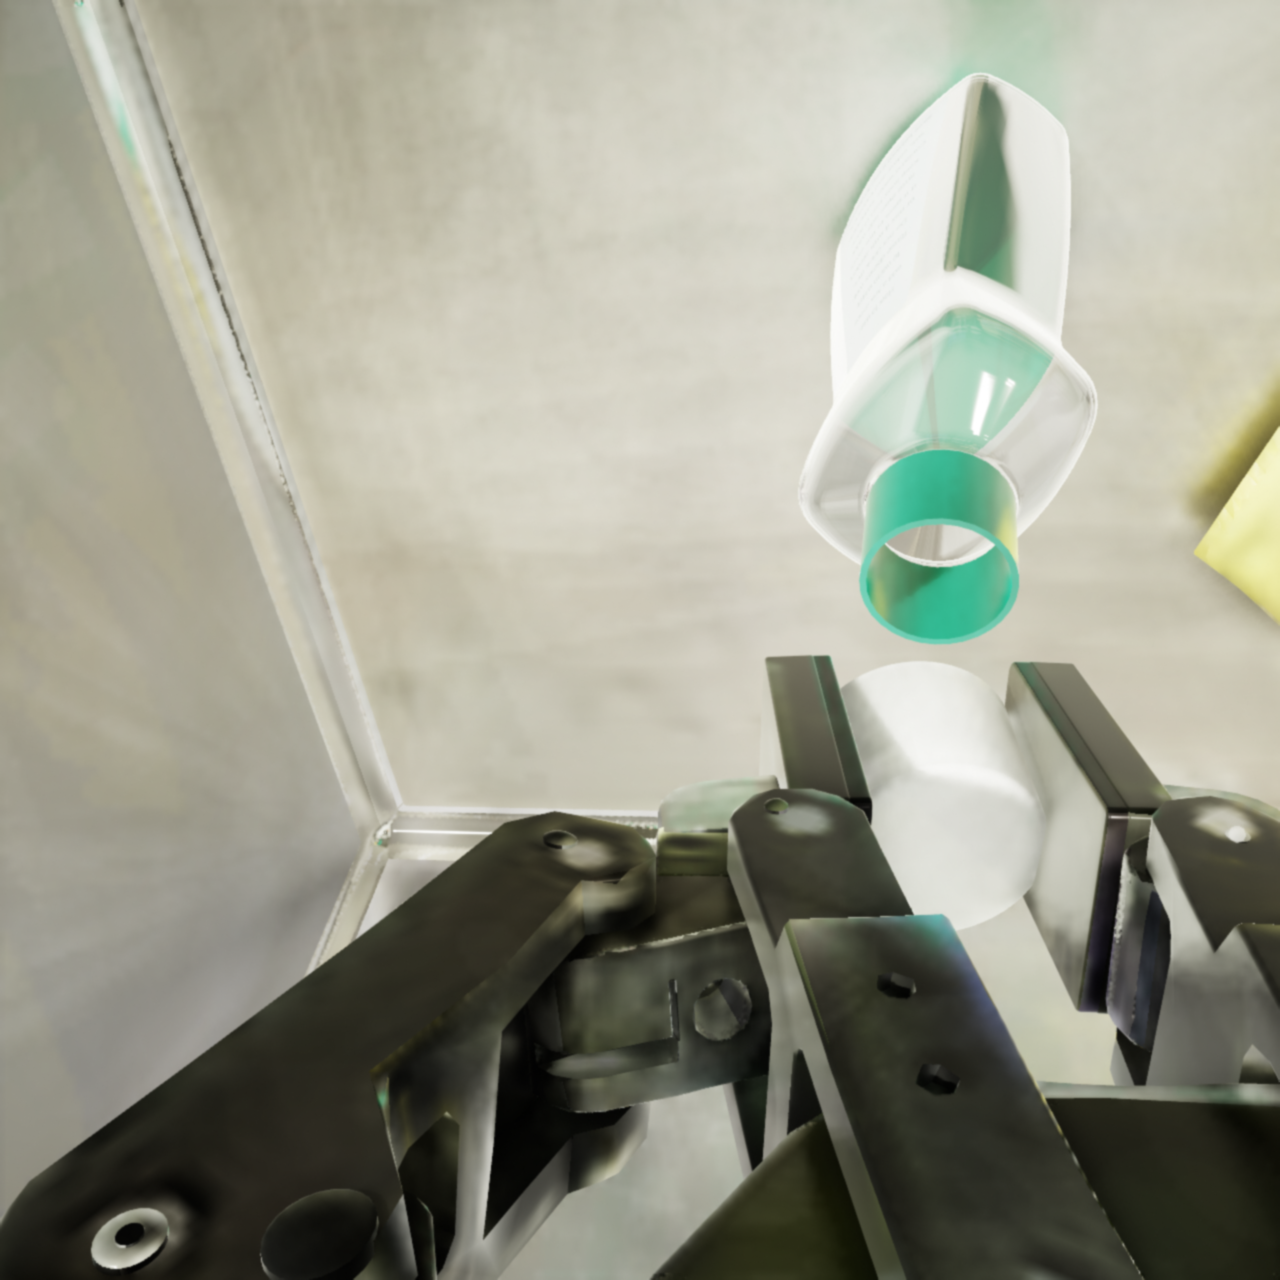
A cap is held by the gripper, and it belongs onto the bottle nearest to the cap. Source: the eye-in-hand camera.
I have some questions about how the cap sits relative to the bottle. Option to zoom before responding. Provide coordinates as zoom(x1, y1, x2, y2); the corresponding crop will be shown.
zoom(680, 410, 1230, 960)
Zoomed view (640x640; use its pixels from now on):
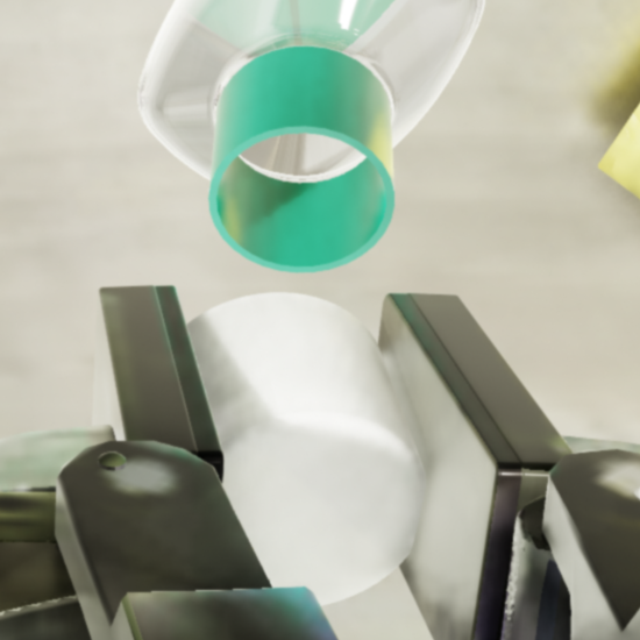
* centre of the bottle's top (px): [300, 202]
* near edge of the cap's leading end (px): [266, 291]
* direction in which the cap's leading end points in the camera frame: [-0.02, -0.54, 0.84]
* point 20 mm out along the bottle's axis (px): [297, 319]
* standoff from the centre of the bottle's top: 32.1 mm
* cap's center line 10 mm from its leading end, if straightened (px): [262, 464]
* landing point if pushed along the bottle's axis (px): [274, 191]
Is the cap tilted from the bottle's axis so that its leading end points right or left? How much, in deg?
left, 11°
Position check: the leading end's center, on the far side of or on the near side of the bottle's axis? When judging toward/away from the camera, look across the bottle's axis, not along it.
near side
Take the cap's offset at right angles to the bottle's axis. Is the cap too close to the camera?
Yes.
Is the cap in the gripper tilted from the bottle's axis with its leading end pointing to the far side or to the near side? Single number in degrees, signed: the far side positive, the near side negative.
6
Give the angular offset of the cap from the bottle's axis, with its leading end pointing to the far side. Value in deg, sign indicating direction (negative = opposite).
6
